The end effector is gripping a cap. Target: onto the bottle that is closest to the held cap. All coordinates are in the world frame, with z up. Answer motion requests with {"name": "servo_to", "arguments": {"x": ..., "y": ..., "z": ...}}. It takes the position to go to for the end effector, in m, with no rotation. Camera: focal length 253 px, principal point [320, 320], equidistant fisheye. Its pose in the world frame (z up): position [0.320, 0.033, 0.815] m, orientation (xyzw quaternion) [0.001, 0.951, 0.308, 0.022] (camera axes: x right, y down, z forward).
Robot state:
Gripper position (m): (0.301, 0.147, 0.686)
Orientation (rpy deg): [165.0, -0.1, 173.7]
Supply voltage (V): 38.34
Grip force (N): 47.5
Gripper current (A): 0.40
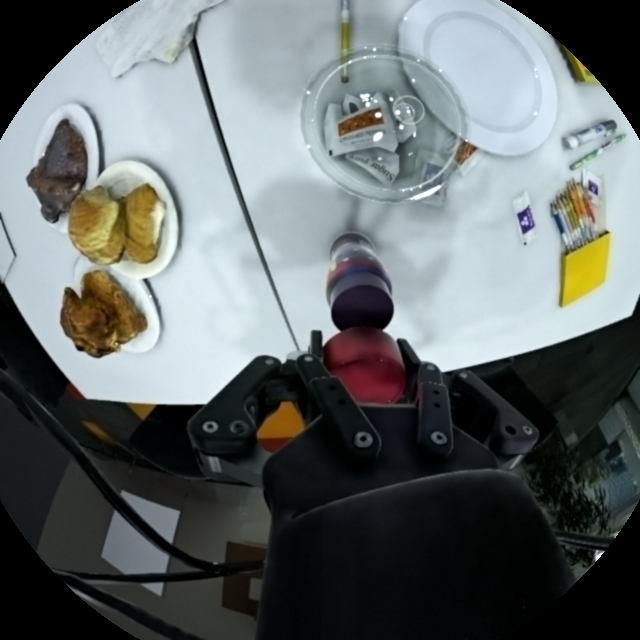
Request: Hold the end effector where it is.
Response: {"name": "servo_to", "arguments": {"x": 0.301, "y": 0.147, "z": 0.686}}
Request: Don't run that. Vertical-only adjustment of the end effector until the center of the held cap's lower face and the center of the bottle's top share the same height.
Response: {"name": "servo_to", "arguments": {"x": 0.301, "y": 0.147, "z": 0.666}}
